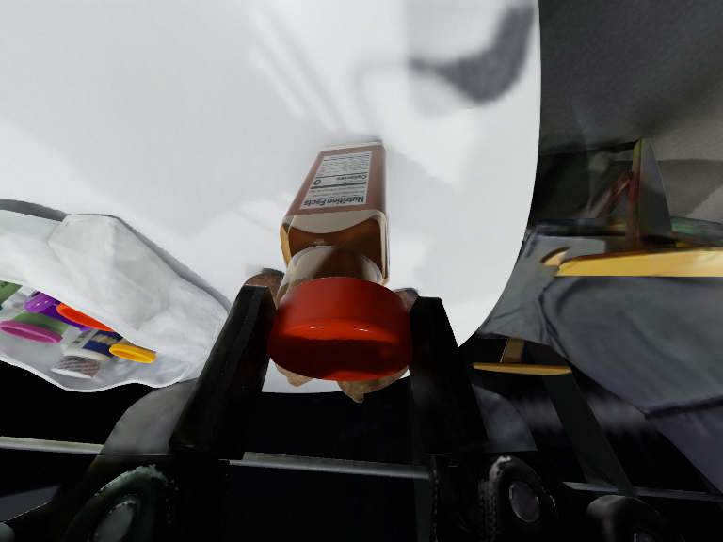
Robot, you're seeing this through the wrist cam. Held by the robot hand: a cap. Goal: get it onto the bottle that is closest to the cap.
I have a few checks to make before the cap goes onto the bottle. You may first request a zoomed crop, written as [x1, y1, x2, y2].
[250, 220, 480, 450]
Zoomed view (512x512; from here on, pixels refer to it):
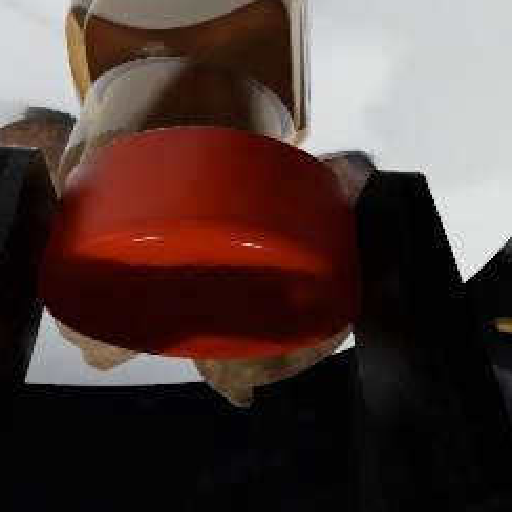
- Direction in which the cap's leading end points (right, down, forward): [0.01, -0.74, 0.67]
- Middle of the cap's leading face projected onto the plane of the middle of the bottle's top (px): (212, 201)

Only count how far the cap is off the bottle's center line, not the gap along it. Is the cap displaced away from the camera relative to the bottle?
No

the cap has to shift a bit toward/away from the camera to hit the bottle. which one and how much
away, 2 mm

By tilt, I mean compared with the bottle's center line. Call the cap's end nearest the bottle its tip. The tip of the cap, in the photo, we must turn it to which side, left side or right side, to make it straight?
right
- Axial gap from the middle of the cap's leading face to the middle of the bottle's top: 3 mm
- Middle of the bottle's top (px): (176, 203)
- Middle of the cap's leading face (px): (210, 217)
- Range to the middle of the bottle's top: 8.1 cm
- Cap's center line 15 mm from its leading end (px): (203, 314)
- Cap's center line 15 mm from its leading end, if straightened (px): (197, 314)

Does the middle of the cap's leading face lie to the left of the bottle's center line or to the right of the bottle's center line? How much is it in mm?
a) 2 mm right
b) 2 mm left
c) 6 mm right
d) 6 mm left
c

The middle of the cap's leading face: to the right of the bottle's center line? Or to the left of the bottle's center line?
Right
